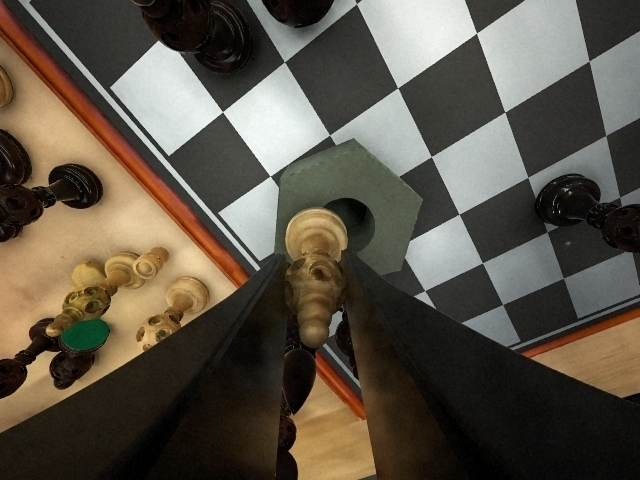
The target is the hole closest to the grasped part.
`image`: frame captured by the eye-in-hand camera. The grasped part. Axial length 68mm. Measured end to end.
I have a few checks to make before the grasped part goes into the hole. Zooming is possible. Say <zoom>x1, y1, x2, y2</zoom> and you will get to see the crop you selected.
<zoom>200, 160, 420, 380</zoom>
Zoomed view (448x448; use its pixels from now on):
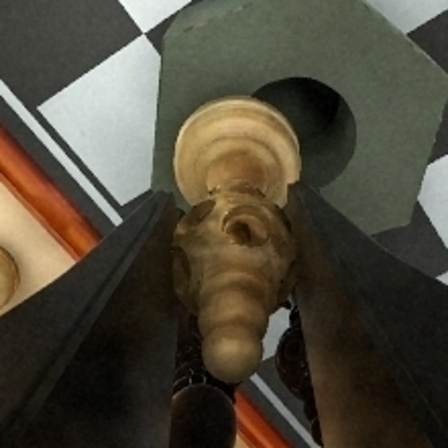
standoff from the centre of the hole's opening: 5 mm
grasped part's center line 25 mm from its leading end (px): (236, 206)
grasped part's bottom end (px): (238, 152)
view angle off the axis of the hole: 23°
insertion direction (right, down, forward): [0.02, -0.43, 0.90]
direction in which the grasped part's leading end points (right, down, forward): [0.01, -0.43, 0.90]
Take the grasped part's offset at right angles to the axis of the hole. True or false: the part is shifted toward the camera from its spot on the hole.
False
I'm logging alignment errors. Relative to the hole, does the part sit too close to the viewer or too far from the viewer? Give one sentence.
It sits too far from the viewer.
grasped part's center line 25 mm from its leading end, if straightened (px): (234, 207)
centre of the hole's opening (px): (294, 138)
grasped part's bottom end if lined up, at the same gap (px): (296, 146)
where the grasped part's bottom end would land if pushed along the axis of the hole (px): (239, 144)
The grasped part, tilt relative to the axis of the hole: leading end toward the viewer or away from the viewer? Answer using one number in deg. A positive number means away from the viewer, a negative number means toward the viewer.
0
